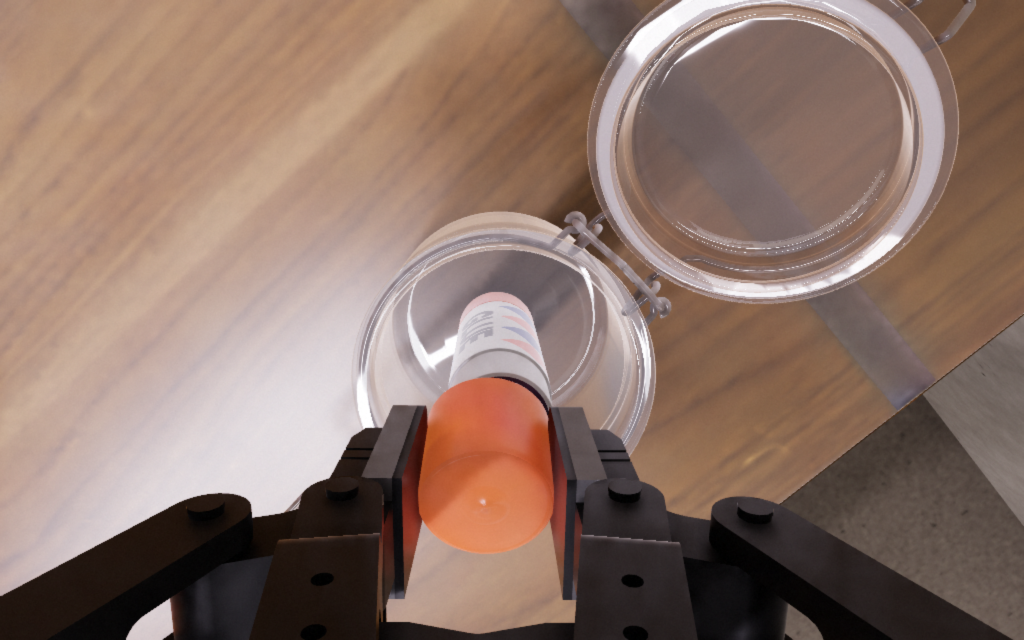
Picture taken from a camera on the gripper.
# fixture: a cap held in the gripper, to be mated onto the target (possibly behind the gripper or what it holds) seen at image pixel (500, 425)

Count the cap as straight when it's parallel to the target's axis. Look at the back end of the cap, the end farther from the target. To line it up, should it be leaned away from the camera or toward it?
Toward it
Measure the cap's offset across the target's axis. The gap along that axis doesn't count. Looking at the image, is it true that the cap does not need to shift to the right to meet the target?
No
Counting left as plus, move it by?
-2.7 mm
